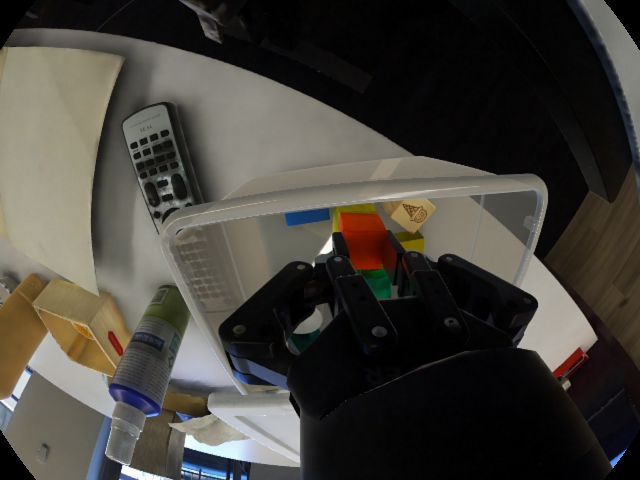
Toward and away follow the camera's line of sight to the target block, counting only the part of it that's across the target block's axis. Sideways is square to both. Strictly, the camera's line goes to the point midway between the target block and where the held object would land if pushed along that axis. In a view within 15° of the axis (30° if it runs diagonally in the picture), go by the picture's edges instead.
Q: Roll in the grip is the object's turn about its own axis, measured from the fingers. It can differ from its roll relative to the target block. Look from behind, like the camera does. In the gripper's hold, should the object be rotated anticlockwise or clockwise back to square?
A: It should be rotated anticlockwise by 3 degrees.

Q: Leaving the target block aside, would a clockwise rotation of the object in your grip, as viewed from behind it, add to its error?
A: Yes

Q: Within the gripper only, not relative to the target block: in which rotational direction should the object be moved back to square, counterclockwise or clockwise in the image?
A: Counterclockwise

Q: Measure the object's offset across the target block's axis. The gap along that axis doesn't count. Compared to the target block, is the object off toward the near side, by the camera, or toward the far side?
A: Toward the near side, 2.2 mm.
